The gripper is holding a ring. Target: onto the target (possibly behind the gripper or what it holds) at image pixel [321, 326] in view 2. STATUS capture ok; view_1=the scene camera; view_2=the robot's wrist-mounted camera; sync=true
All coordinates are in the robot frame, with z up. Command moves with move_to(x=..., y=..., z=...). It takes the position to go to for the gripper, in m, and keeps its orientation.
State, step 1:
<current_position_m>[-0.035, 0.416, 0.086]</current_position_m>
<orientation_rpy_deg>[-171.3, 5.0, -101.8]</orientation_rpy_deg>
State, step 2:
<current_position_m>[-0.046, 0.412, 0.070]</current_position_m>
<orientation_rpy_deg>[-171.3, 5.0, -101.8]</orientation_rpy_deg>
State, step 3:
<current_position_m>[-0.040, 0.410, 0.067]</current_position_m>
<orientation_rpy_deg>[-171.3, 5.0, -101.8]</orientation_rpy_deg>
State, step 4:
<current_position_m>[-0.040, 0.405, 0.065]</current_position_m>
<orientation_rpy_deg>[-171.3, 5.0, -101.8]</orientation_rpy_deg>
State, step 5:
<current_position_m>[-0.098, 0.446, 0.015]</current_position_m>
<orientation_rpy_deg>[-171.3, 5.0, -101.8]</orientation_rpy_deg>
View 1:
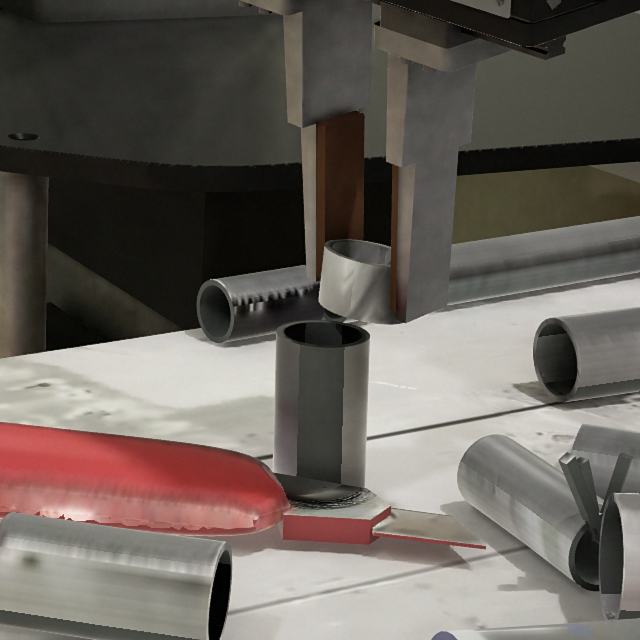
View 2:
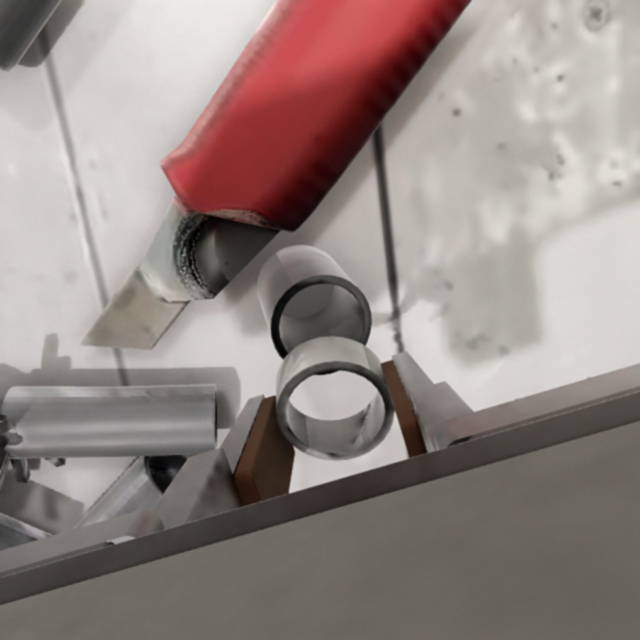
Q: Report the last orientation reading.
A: [-171.3, 5.0, -101.8]
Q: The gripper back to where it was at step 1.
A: move_to(x=-0.035, y=0.416, z=0.086)
